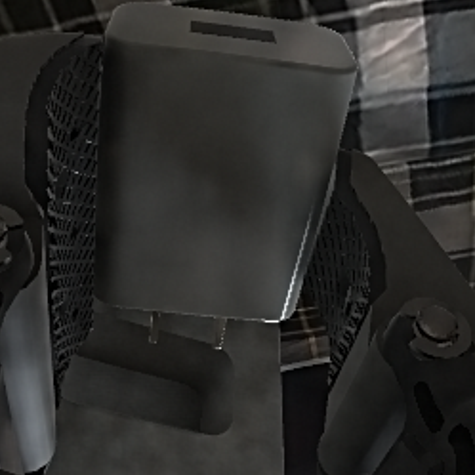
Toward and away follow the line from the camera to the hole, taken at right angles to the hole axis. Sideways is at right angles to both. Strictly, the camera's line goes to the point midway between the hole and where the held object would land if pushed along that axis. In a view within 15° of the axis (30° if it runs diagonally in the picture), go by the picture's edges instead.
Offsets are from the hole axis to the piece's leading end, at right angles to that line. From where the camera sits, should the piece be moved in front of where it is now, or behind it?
in front
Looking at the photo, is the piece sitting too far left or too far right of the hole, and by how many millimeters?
Too far right, 2.5 mm
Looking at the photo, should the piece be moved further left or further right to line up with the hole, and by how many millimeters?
Further left, 2.5 mm
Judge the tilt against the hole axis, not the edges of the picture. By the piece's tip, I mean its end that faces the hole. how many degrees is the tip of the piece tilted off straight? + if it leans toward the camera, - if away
+4°
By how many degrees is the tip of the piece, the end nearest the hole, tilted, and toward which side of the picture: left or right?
18° to the right
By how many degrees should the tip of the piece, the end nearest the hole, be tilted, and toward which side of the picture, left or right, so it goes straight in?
18° to the left
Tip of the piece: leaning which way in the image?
Right
